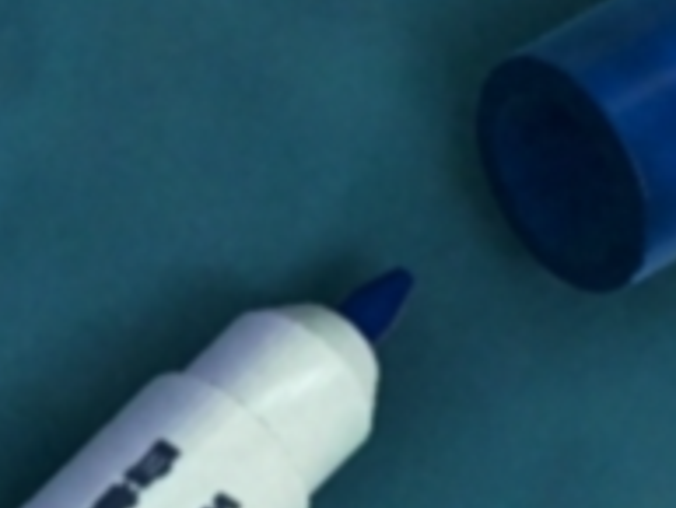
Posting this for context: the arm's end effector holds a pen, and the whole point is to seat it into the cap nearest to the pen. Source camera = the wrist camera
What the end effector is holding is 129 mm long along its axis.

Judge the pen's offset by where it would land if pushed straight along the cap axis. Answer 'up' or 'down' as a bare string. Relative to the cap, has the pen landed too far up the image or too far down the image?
down
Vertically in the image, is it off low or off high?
Low
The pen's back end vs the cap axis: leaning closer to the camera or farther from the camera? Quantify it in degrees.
7 degrees closer
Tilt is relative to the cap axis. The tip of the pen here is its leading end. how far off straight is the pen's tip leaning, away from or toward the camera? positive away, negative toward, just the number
+7°
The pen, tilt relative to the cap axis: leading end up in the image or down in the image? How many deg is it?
14 degrees up
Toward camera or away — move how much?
4.9 mm toward the camera.
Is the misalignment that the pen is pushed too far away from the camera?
Yes
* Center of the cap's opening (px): (555, 179)
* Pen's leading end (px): (404, 276)
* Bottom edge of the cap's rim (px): (598, 261)
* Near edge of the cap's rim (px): (601, 152)
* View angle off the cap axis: 61 degrees
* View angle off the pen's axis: 59 degrees
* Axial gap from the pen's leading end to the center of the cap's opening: 11.4 mm
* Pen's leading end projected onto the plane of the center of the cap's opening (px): (529, 205)
